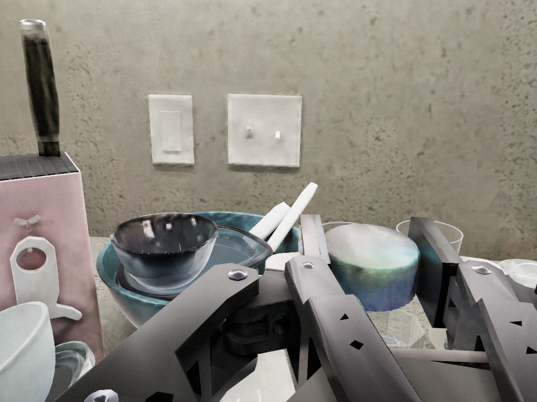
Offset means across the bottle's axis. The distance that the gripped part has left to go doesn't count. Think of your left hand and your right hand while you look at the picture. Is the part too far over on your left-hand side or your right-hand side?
It's too far over on the left-hand side.

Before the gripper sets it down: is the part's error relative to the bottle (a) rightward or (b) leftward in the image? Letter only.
b

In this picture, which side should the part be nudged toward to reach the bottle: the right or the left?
It should be nudged toward the right.

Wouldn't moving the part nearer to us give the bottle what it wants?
No

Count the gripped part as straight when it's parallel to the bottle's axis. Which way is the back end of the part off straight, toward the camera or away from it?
Toward the camera, by 3.9°.

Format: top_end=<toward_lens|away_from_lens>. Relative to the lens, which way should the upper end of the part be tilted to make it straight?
top_end=away_from_lens

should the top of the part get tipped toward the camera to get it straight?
no
